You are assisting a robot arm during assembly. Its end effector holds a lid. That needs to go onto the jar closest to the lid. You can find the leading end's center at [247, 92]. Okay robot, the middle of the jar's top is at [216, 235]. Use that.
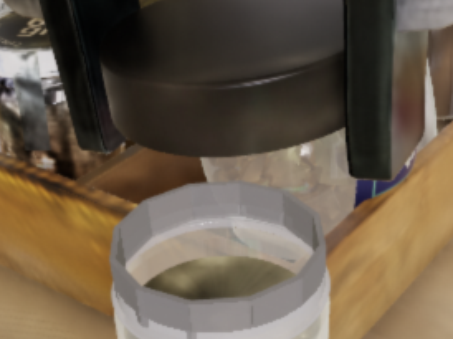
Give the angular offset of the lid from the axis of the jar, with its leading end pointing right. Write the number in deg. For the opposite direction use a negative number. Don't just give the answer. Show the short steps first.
Leading end at [247, 92]
10 mm back along its center line: [240, 40]
If it were straight, that would be at [244, 40]
The difference has a component of 4.1 px left
At about 5.55 px/mm, that's 4.1 / 5.55 = 0.7 mm
Its rear end leans asin(0.7 / 10) = 4° that way, so its leading end points right
Answer: +4
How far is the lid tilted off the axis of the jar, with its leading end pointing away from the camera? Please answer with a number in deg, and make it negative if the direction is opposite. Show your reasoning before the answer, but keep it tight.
If it were straight, the lid would be seen about 66° from end-on
It's seen about 67° from end-on
Its rear end leans 67 - 66 = 1° away from the camera, so its leading end points towards the camera
Answer: -1
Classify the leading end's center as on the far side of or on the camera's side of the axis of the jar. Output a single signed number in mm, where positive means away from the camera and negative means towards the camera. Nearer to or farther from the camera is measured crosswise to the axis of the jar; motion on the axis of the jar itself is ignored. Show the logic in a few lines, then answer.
Leading end at [247, 92], jar at [216, 235]
Gap along the axis ≈ 32.2 mm
Pushed straight on, it lands at [254, 234]
Its miss has a component of 1.3 px towards the camera
Scale that way ≈ 2.65 px/mm
Offset = 1.3 / 2.65 = 0.5 mm
Answer: -0.5
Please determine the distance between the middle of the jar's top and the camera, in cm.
17.4 cm
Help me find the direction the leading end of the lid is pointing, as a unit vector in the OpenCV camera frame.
[0.13, 0.79, 0.60]
